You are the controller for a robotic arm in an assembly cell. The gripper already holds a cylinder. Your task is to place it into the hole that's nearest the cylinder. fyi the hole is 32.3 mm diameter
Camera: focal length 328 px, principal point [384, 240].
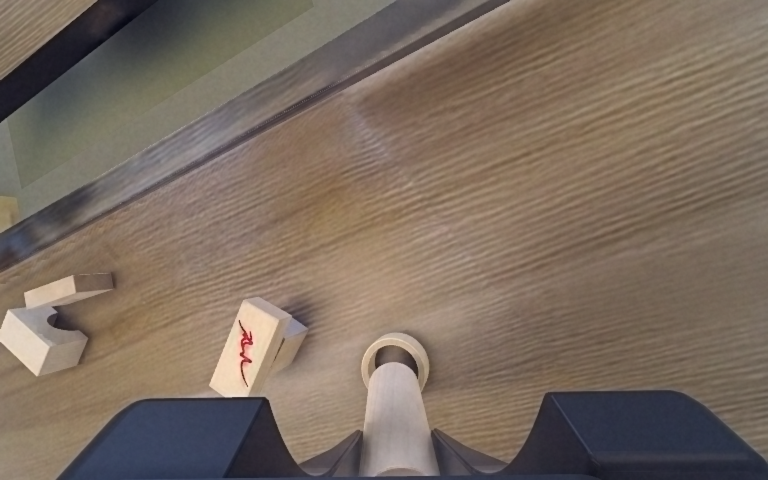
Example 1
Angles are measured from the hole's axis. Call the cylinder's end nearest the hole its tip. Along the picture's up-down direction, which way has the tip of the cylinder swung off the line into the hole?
Upward
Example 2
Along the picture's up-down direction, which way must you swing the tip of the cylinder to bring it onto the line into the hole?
Downward
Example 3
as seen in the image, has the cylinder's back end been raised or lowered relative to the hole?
it's been lowered.
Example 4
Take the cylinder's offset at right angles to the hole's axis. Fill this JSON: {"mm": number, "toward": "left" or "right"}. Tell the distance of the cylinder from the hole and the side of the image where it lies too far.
{"mm": 3.1, "toward": "right"}
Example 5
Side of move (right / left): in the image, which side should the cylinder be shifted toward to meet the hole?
Left
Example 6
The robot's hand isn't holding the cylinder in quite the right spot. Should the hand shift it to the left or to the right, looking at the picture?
It should shift it to the left.
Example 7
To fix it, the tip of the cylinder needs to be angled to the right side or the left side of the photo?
It needs to be angled to the right side.
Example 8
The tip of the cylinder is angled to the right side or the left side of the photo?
It is angled to the left side.
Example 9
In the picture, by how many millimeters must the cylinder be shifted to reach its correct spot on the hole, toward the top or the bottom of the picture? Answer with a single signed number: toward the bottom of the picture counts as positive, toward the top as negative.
-5.6 mm
